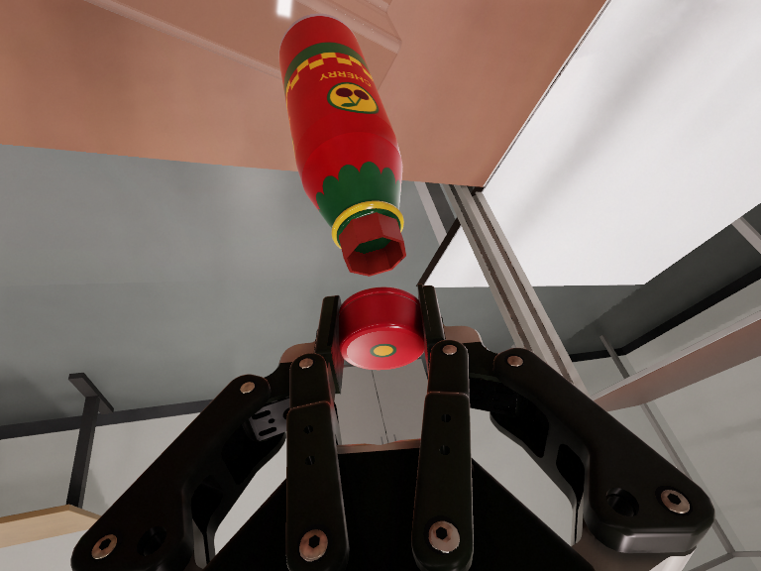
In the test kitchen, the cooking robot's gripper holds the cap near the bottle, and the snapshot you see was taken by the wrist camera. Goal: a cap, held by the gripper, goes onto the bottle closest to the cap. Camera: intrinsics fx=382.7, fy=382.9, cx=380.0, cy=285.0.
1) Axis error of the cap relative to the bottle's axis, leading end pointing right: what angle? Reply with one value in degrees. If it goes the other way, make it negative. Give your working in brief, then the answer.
Leading end at (380, 312)
10 mm back along its center line: (381, 331)
If it were straight, that would be at (385, 332)
The difference has a component of 3.5 px left
At about 2.42 px/mm, that's 3.5 / 2.42 = 1.4 mm
Its tail end leans asin(1.4 / 10) = 8° that way, so its leading end points right
Final answer: +8

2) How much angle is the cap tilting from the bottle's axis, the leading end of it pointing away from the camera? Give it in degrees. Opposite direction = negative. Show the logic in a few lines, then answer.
Leading end at (380, 312)
10 mm back along its center line: (381, 331)
If it were straight, that would be at (385, 332)
The difference has a component of 1.4 px towards the camera
At about 1.03 px/mm, that's 1.4 / 1.03 = 1.4 mm
Its tail end leans asin(1.4 / 10) = 8° that way, so its leading end points away from the camera
Final answer: +8
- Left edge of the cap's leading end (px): (339, 318)
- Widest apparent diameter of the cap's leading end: 84 px
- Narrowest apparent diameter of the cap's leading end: 49 px
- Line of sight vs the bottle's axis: 54 degrees
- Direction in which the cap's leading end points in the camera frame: [-0.06, -0.77, 0.64]
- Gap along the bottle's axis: 27.9 mm
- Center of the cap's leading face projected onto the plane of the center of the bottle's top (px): (367, 261)
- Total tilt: 12 degrees
